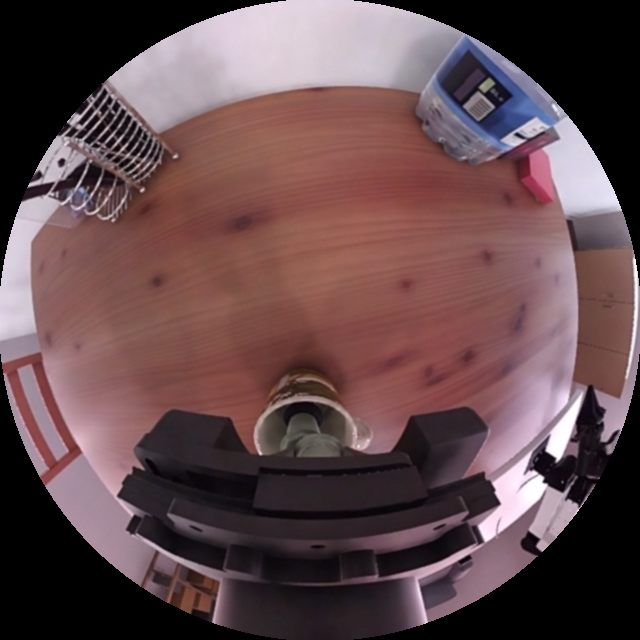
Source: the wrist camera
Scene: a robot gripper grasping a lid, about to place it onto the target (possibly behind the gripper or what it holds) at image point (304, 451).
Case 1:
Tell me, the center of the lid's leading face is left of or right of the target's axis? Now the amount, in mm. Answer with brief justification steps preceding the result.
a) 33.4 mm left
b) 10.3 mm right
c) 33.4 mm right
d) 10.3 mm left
Leading end at (319, 455), target at (304, 451)
Gap along the axis ≈ 7.9 mm
Pushed straight on, it lands at (318, 448)
Its miss has a component of 14.1 px right
Scale that way ≈ 1.37 px/mm
Offset = 14.1 / 1.37 = 10.3 mm
Final answer: b

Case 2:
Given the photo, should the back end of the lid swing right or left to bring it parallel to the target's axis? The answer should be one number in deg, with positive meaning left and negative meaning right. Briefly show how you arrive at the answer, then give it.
Leading end at (319, 455)
10 mm back along its center line: (319, 462)
If it were straight, that would be at (320, 464)
The difference has a component of 1.0 px left
At about 1.52 px/mm, that's 1.0 / 1.52 = 0.7 mm
Its back end leans asin(0.7 / 10) = 4° that way, so its leading end points right
Final answer: -4

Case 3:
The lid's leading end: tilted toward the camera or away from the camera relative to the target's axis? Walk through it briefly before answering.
If it were straight, the lid would be seen about 42° from end-on
It's seen about 32° from end-on
Its back end leans 42 - 32 = 10° toward the camera, so its leading end points away from the camera
Final answer: Away
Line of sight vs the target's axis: 41°
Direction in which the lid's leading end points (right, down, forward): [-0.02, 0.05, 1.00]
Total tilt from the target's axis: 10°
